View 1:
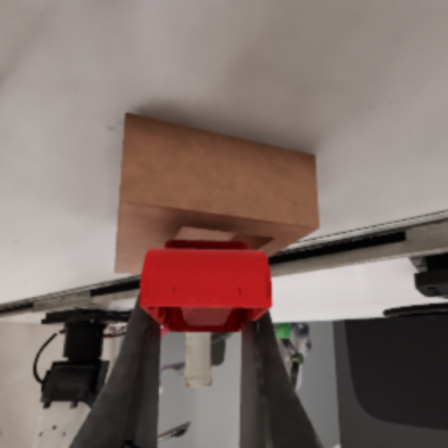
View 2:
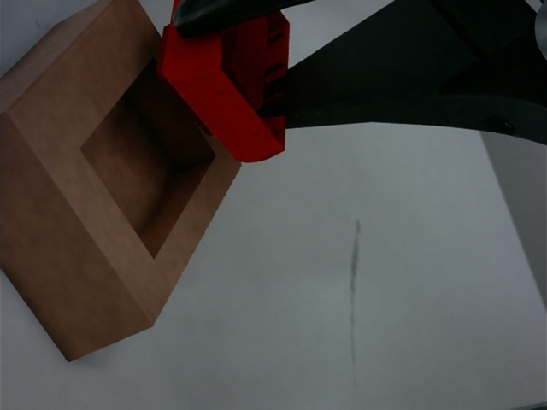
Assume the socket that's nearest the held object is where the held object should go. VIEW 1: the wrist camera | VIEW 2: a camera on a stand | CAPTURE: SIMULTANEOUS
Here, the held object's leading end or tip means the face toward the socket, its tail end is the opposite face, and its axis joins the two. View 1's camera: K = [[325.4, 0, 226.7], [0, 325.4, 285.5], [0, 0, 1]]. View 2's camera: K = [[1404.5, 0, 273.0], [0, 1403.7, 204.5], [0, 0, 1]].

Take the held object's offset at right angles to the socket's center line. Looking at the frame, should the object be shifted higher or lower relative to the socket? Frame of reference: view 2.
Lower

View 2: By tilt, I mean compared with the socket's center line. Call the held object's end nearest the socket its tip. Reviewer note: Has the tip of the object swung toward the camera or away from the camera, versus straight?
The tip has swung 2.5° toward the camera.

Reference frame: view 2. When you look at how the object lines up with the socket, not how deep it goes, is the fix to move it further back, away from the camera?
No

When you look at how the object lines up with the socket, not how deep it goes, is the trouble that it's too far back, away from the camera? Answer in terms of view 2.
Yes

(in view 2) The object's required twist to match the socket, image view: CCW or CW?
CW

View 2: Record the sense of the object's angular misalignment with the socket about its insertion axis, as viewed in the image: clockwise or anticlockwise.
anticlockwise

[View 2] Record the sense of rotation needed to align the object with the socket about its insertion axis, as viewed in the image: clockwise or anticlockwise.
clockwise
